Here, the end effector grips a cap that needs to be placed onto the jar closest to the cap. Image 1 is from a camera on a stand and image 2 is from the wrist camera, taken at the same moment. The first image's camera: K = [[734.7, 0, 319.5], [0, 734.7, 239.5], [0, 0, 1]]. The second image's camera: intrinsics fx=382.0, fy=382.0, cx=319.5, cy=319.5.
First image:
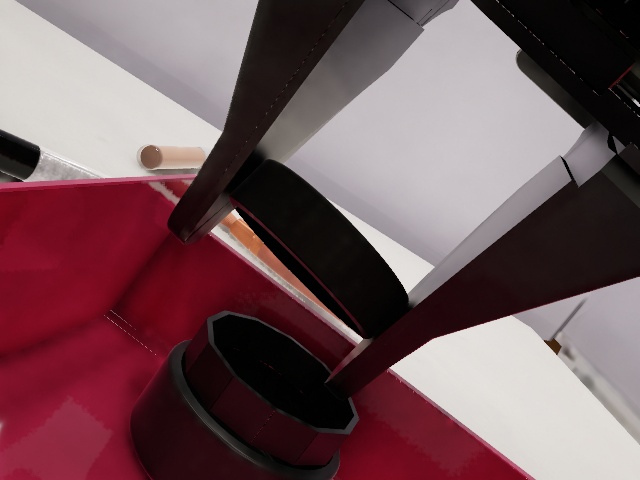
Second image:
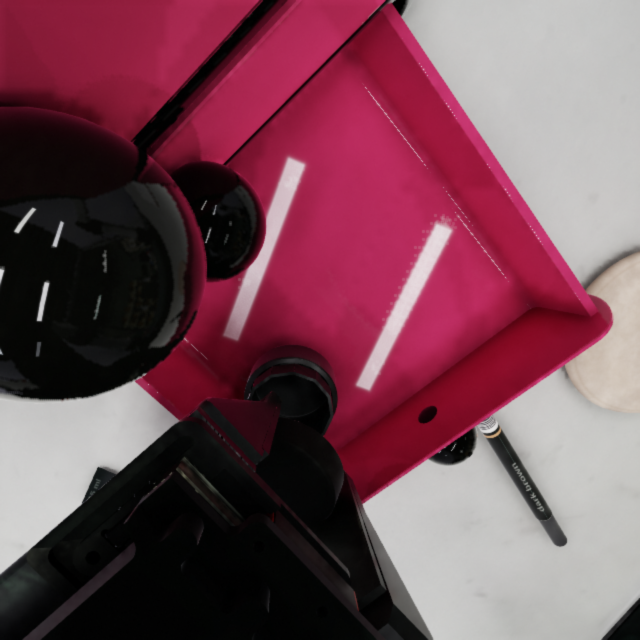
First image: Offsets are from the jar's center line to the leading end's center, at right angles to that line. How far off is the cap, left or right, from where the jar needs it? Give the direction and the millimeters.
11 mm left
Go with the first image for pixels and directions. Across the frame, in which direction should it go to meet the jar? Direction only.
right
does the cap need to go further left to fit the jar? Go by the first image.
no
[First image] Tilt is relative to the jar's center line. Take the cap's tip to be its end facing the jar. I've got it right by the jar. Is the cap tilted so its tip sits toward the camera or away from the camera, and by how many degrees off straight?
Tip toward the camera, 19°
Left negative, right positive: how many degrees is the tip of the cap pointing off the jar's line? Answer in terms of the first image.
-9°
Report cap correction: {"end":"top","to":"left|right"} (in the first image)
{"end":"top","to":"left"}
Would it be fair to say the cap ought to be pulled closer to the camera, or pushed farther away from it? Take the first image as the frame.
pulled
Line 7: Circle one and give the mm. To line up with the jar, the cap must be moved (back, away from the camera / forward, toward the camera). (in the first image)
Forward, toward the camera, 8 mm
